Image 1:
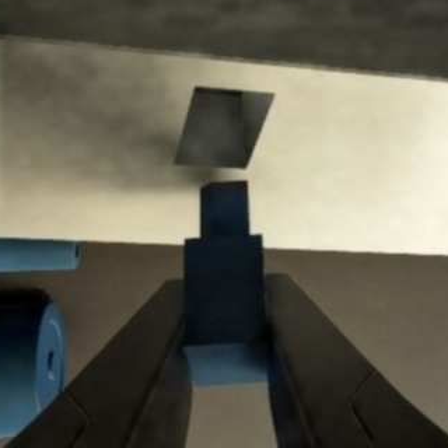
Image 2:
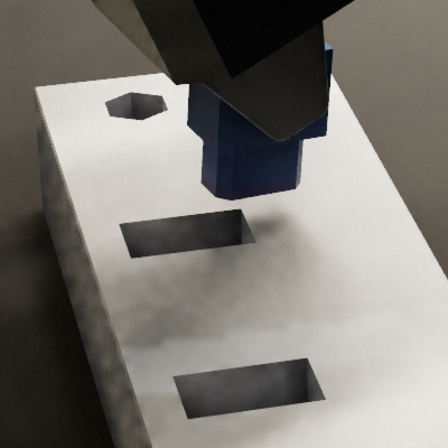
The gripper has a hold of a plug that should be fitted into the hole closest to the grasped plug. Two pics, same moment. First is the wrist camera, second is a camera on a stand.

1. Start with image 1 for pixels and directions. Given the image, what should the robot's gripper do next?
Tilt the plug's tail end 5° towards the camera, pivoting on its leading end. Turn it 15° clockwise, as seen from its tail end. Shift the plug 13 mm towards the camera. Then slide it straight in.
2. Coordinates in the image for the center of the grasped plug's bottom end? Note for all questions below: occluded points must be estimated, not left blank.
(226, 203)
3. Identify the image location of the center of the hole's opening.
(222, 130)
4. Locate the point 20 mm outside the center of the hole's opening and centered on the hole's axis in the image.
(227, 240)
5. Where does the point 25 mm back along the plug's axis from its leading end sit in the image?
(229, 353)
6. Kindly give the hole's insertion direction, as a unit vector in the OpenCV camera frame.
[-0.10, -0.75, 0.66]
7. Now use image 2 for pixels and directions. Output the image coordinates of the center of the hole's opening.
(187, 233)
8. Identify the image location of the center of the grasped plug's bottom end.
(253, 185)
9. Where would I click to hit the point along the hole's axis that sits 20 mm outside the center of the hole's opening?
(182, 128)
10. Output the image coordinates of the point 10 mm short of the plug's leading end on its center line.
(256, 133)
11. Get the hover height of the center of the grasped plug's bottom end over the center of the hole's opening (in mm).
6 mm
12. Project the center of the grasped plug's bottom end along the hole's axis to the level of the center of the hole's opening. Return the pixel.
(254, 216)
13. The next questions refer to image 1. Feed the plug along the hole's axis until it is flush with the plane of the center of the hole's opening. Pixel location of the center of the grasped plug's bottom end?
(224, 173)
